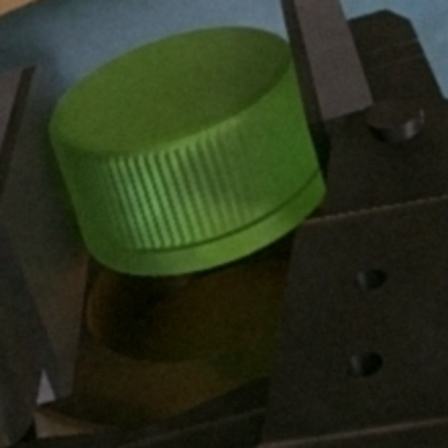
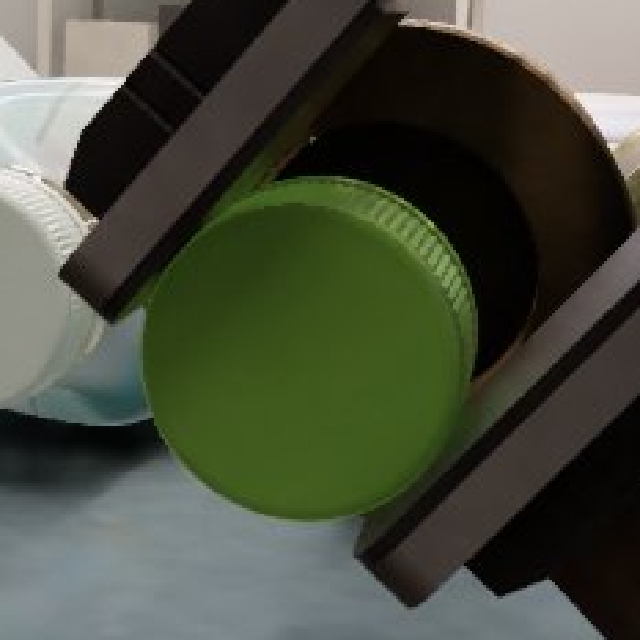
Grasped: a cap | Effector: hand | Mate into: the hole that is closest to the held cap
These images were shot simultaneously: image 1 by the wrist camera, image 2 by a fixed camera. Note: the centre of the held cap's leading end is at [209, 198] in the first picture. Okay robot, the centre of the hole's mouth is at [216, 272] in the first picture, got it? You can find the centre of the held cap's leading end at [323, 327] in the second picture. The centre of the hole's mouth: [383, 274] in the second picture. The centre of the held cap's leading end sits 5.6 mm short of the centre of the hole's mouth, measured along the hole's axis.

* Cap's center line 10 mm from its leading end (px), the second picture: [307, 350]
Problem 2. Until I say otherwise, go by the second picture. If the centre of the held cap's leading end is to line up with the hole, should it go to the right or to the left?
Right
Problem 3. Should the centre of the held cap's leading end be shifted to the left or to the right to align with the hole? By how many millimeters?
5.2 mm right
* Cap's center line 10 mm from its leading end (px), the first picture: [184, 125]
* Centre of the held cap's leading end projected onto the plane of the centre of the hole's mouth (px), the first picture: [221, 238]
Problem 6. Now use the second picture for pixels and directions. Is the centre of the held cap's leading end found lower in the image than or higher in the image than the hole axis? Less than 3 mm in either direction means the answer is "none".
Lower
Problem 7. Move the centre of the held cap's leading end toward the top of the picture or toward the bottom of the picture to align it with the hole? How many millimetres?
4.6 mm up
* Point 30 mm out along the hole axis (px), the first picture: [142, 41]
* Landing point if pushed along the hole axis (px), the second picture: [332, 316]
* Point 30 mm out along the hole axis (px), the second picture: [343, 332]
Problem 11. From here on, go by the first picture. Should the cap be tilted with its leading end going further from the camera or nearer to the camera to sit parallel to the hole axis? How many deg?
0.7 degrees further
